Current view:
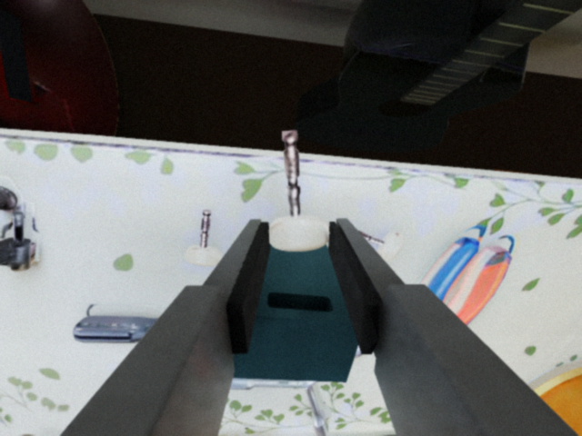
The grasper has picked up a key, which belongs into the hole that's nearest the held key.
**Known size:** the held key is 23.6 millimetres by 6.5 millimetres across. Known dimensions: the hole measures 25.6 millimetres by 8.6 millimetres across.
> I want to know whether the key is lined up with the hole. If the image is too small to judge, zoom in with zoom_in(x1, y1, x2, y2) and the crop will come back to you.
zoom_in(130, 110, 380, 360)
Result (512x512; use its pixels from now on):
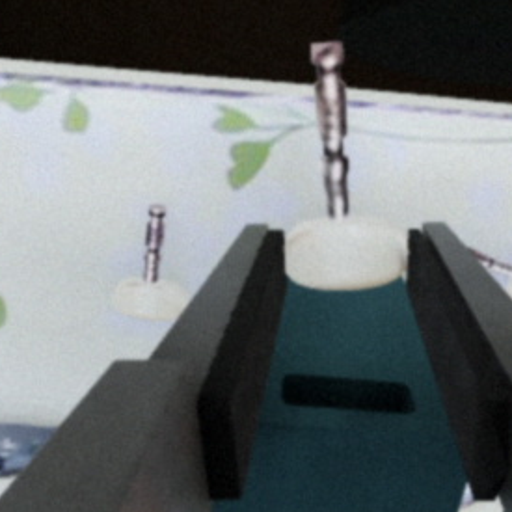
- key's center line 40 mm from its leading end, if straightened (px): [386, 70]
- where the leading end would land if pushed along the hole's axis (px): [333, 365]
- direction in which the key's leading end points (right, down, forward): [0.07, 0.94, 0.34]
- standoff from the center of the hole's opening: 18.9 mm
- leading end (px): [348, 284]
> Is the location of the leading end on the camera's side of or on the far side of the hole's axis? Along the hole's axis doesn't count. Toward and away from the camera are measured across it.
far side
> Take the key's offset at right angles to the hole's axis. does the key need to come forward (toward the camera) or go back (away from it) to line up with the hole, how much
forward, 7.4 mm
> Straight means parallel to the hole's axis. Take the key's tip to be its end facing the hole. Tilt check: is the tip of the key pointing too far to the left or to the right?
right
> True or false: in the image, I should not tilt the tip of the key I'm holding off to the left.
False
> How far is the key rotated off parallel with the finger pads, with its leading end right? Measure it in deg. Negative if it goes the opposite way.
3
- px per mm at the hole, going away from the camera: 3.5
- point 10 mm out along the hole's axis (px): [357, 349]
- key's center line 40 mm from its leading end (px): [333, 68]
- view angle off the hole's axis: 51°
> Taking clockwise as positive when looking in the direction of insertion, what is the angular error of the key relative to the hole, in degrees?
5°
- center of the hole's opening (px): [348, 393]
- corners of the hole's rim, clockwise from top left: [282, 373], [407, 383], [418, 414], [280, 404]
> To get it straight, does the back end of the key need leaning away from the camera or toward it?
Away from the camera
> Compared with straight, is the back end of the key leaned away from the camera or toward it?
Toward the camera
